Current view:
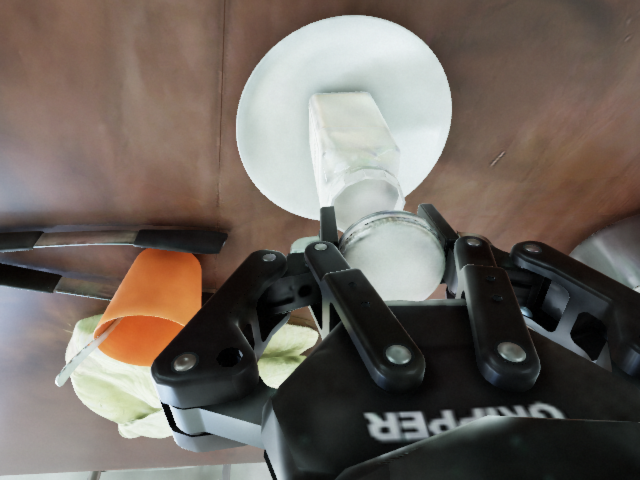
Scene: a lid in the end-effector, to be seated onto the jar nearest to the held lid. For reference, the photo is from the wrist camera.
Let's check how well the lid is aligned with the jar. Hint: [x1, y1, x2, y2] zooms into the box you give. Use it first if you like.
[280, 100, 530, 350]
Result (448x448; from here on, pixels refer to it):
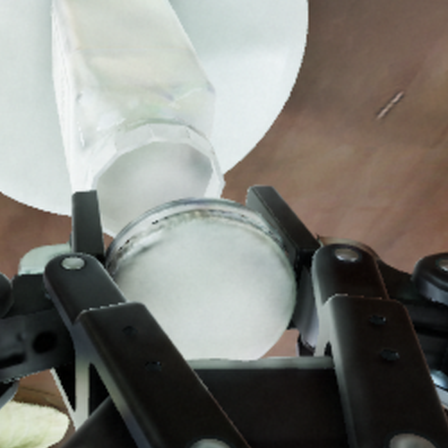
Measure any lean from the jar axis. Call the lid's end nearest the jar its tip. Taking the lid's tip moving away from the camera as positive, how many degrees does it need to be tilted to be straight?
-15.7°
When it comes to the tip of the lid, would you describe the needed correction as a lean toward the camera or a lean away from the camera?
Toward
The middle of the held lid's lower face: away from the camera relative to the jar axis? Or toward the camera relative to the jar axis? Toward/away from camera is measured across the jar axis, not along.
Toward
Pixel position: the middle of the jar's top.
(156, 194)
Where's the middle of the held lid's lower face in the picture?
(191, 283)
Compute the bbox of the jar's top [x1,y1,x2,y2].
[88, 137, 223, 245]
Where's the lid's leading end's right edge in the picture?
(287, 254)
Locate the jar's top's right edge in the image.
(223, 172)
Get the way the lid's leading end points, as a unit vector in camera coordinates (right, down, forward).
[-0.01, -0.48, 0.88]
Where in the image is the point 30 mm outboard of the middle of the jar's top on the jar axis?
(180, 271)
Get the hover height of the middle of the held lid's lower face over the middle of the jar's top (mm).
37 mm
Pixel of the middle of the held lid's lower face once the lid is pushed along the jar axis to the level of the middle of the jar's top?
(159, 185)
